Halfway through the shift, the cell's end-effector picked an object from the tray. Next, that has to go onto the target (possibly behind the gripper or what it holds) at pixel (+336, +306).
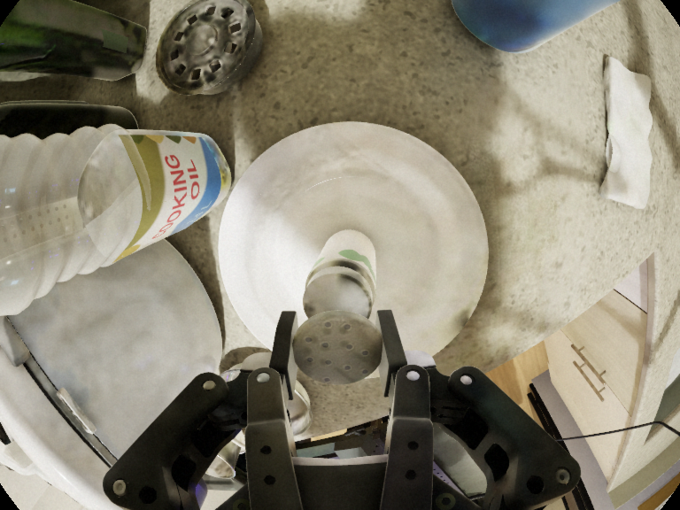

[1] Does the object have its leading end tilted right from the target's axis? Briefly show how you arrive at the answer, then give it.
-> Leading end at [337, 347]
10 mm back along its center line: [338, 362]
If it were straight, that would be at [335, 361]
The difference has a component of 3.1 px right
At about 2.48 px/mm, that's 3.1 / 2.48 = 1.2 mm
Its rear end leans asin(1.2 / 10) = 7° that way, so its leading end points left
Final answer: No
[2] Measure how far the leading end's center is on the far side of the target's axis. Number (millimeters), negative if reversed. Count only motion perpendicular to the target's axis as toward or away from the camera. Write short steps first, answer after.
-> Leading end at [337, 347], target at [336, 306]
Gap along the axis ≈ 44.3 mm
Pushed straight on, it lands at [346, 299]
Its miss has a component of 8.6 px closer to the camera
Scale that way ≈ 1.51 px/mm
Offset = 8.6 / 1.51 = 5.7 mm
Final answer: -5.7
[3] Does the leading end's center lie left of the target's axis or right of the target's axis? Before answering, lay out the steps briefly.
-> Leading end at [337, 347], target at [336, 306]
Gap along the axis ≈ 44.3 mm
Pushed straight on, it lands at [346, 299]
Its miss has a component of 8.7 px right
Scale that way ≈ 1.74 px/mm
Offset = 8.7 / 1.74 = 5.0 mm
Final answer: Right
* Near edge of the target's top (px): [343, 274]
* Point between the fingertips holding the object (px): [336, 326]
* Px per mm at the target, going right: 1.7
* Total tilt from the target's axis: 7°
